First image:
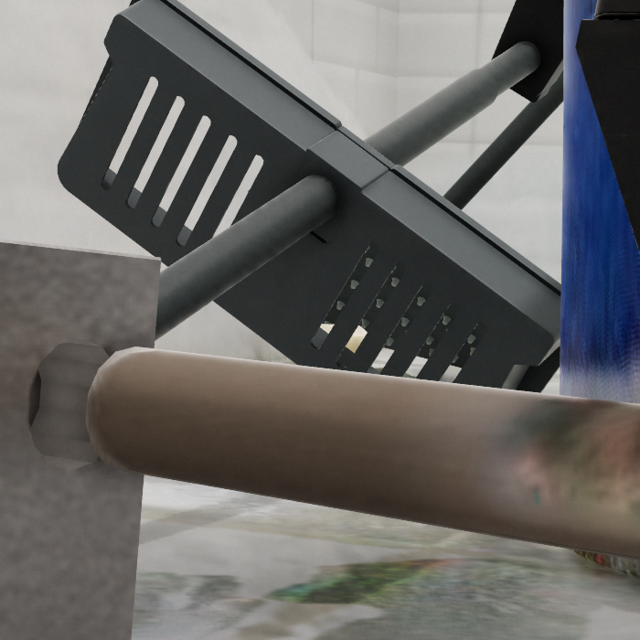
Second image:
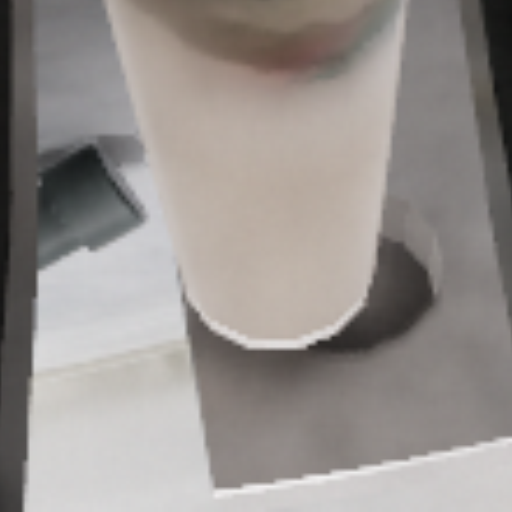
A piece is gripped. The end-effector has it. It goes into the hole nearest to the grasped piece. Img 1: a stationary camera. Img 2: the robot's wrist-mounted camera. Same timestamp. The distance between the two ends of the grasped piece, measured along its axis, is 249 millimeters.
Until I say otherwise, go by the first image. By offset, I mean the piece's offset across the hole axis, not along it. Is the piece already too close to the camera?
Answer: No
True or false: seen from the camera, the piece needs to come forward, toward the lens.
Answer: True
